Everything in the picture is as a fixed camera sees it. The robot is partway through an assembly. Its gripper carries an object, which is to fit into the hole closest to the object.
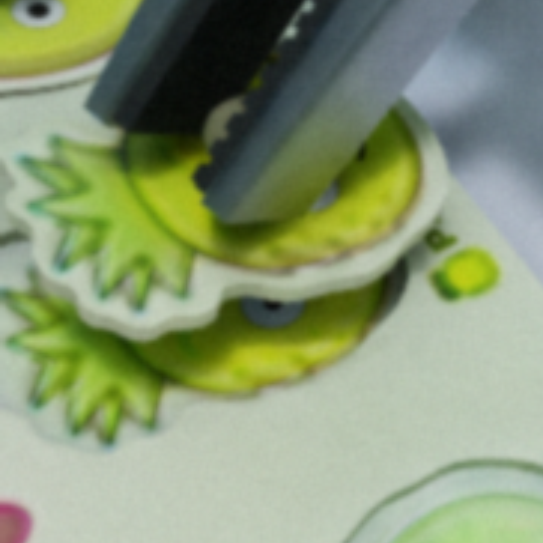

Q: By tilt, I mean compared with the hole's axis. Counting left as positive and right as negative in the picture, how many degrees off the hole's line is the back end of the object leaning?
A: -4°
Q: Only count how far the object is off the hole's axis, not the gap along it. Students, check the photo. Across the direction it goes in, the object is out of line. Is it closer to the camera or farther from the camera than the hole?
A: Farther
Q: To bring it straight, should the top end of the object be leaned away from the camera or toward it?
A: Lean it 4 degrees toward the camera.
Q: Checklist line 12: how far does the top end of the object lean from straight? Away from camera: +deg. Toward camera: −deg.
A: 4°
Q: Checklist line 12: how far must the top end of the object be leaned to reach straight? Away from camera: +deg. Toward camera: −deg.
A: -4°
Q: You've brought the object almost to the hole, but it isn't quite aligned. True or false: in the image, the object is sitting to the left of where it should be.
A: False
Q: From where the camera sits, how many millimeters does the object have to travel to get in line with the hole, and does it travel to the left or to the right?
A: 6 mm, to the left
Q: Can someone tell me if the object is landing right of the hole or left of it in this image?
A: It's landing right of it.
